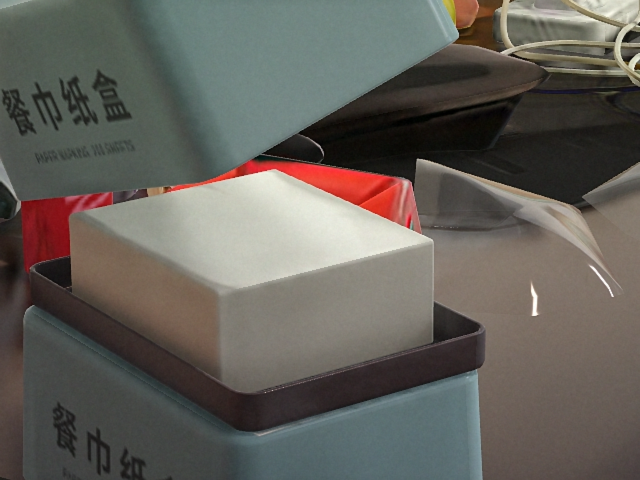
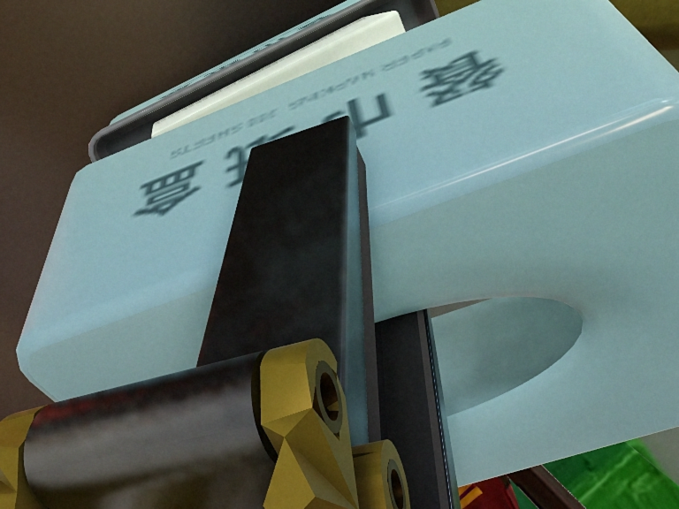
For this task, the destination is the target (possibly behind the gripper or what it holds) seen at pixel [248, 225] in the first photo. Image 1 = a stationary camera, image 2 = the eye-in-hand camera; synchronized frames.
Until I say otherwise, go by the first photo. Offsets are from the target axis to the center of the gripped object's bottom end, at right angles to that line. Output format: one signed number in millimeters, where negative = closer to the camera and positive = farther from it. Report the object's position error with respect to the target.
-3.9
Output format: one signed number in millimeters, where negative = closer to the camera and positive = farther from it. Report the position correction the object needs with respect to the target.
3.9
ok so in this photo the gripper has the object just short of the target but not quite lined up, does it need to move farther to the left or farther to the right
farther to the right
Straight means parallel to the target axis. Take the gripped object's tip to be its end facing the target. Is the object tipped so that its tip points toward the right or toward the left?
Its tip points toward the right.
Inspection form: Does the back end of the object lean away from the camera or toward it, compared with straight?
The back end leans 7° away from the camera.
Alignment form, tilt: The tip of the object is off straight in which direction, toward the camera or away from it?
The tip is off straight by 7° toward the camera.
